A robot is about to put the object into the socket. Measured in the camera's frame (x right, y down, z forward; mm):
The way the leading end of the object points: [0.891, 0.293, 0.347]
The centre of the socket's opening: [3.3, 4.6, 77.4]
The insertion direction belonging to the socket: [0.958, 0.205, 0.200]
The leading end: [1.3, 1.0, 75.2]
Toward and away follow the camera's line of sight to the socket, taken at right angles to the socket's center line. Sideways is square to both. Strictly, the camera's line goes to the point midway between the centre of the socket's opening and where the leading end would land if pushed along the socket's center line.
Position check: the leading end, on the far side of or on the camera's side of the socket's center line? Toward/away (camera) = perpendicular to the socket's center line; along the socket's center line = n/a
camera's side
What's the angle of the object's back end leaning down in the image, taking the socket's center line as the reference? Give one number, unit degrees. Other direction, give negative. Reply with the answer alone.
-5.5
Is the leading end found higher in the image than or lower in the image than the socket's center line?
higher
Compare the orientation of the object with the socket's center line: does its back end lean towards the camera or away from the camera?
towards
